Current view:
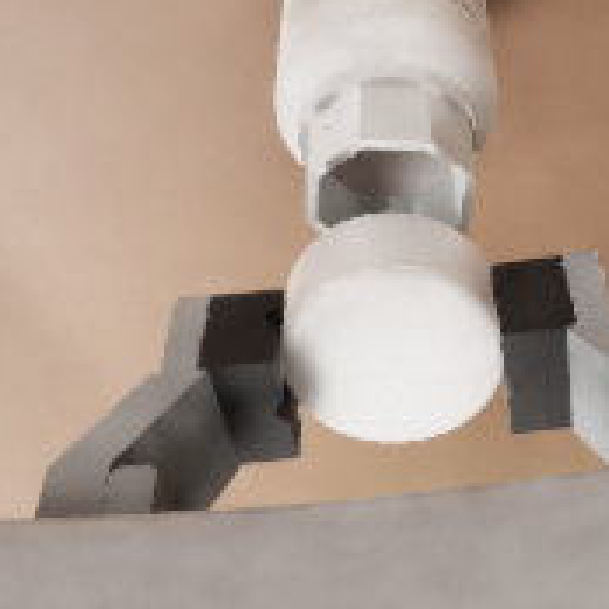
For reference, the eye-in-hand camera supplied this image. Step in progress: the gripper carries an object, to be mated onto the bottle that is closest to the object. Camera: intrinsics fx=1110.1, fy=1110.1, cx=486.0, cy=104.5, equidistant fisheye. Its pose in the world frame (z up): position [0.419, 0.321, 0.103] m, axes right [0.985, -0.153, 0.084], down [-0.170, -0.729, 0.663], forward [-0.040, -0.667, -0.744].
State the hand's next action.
Swing the object's rear end 16° to the far side, pivoting on its leading end. Move the object 13.3 mm to the near side. Then slide it straight on.
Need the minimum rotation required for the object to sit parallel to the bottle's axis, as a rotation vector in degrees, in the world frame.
[15, -3, 0]
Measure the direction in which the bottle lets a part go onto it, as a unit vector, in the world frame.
[0.00, 0.00, -1.00]
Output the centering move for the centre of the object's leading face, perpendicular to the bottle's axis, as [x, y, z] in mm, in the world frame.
[2.7, 13.0, 0.0]
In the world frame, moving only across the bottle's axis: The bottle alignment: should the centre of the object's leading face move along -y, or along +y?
+y
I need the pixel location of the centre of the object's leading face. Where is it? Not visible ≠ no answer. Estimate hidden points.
[392, 300]
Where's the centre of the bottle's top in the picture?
[389, 201]
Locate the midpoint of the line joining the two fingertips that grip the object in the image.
[392, 307]
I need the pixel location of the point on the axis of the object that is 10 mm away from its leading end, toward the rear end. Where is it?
[392, 344]
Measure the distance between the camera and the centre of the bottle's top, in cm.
15.1 cm
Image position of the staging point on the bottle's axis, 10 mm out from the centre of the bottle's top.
[391, 257]
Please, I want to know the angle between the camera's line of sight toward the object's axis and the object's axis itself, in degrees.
36°
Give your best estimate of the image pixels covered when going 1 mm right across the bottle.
7.4
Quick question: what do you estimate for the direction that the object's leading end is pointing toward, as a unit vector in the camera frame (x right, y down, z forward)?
[-0.08, -0.44, 0.90]
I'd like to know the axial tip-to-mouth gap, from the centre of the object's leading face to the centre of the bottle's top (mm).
6.5 mm
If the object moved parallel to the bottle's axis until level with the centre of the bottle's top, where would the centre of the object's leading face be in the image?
[390, 265]
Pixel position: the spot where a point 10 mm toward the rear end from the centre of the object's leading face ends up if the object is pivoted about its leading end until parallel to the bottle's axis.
[394, 358]
